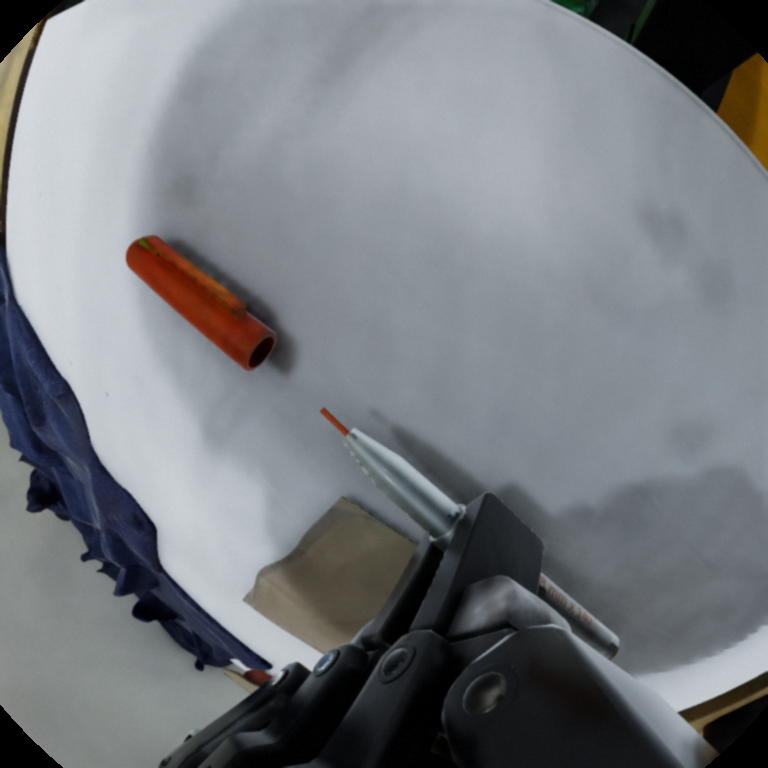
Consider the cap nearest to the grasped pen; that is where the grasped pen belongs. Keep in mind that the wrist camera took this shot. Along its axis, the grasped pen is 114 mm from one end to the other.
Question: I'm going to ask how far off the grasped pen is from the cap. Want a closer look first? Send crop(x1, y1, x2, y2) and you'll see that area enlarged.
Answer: crop(190, 290, 470, 570)
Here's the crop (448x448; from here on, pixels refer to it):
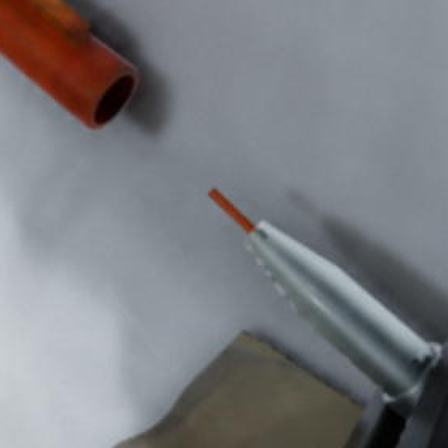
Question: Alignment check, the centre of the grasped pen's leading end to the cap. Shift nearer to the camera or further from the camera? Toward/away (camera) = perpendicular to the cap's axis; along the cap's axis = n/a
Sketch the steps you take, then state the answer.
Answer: Leading end at (211, 191), cap at (114, 99)
Gap along the axis ≈ 22.7 mm
Pushed straight in, it lands at (91, 99)
Its miss has a component of 18.3 px nearer to the camera
Scale that way ≈ 2.53 px/mm
Offset = 18.3 / 2.53 = 7.2 mm
So: Further
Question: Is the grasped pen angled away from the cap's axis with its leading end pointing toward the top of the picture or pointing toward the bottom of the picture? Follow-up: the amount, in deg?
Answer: Up, 7°
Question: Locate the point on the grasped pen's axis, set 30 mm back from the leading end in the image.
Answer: (369, 336)
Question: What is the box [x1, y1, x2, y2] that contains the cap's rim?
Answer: [93, 74, 133, 124]
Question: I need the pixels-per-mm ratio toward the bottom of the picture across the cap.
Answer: 6.2
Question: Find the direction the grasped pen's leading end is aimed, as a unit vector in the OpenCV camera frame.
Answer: [-0.73, -0.67, 0.07]
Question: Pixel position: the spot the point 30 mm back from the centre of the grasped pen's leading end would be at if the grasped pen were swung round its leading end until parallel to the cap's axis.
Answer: (386, 316)
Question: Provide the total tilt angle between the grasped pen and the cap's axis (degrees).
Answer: 7°
